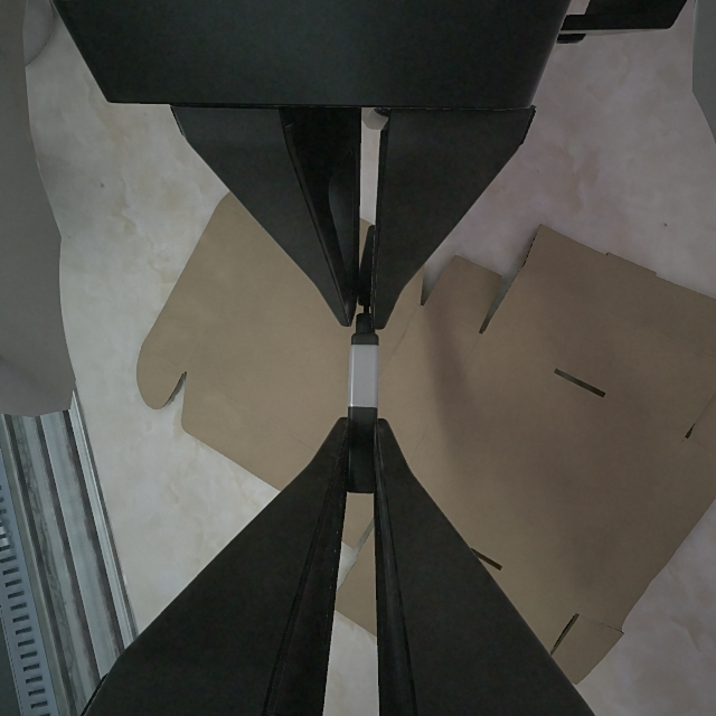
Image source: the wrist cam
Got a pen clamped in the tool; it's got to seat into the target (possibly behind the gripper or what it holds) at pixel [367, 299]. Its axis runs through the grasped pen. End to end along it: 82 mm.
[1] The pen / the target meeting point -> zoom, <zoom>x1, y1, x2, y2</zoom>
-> <zoom>290, 260, 410, 380</zoom>
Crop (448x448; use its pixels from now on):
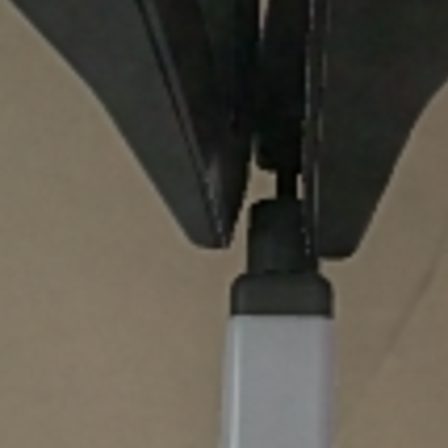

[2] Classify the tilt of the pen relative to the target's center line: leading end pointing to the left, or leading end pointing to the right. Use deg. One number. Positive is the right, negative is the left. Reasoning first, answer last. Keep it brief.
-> Leading end at [287, 163]
30 mm back along its center line: [280, 386]
If it were straight, that would be at [245, 378]
The difference has a component of 35.4 px to the right
At about 8.27 px/mm, that's 35.4 / 8.27 = 4.3 mm
Its rear end leans asin(4.3 / 30) = 8° that way, so its leading end points to the left
=> -8

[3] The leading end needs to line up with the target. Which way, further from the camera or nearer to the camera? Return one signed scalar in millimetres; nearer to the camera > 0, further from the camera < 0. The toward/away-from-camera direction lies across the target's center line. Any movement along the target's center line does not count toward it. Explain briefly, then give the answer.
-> Leading end at [287, 163], target at [292, 149]
Gap along the axis ≈ 2.0 mm
Pushed straight in, it lands at [289, 150]
Its miss has a component of 1.7 px further from the camera
Scale that way ≈ 4.08 px/mm
Offset = 1.7 / 4.08 = 0.4 mm
=> 0.4
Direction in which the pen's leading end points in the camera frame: [0.04, -0.97, 0.24]
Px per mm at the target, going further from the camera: 4.1
